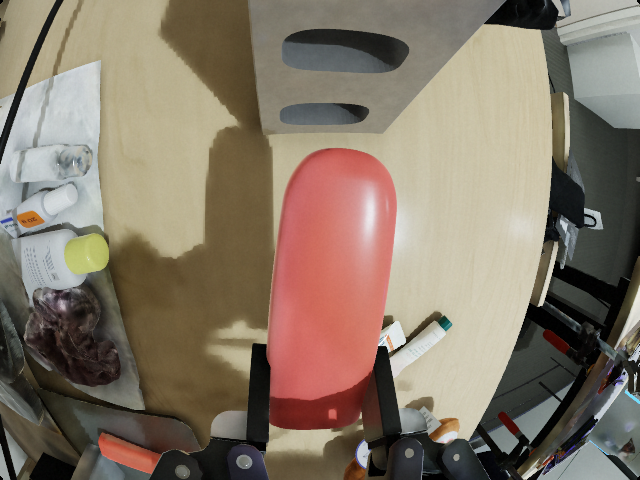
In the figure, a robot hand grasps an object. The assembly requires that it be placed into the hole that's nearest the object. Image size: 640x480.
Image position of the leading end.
(346, 148)
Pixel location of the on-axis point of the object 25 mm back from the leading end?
(336, 231)
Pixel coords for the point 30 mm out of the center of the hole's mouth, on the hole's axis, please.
(359, 135)
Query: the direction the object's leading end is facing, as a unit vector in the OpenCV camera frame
[0.10, -0.96, -0.28]
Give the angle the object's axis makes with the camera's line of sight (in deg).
86.6°
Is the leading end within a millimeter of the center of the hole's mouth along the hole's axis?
no
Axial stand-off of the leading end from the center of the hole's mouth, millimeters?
31.6 mm
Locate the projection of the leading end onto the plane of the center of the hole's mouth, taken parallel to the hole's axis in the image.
(335, 64)
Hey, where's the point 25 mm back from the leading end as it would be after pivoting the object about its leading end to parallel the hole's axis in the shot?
(354, 234)
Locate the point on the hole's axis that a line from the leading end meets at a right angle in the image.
(360, 140)
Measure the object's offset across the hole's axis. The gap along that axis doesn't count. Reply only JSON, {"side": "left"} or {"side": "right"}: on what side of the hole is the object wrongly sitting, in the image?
{"side": "left"}
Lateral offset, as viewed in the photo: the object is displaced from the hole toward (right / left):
Left
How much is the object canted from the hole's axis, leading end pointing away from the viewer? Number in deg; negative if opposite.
-16.8
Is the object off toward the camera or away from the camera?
away from the camera
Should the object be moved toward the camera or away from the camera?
toward the camera
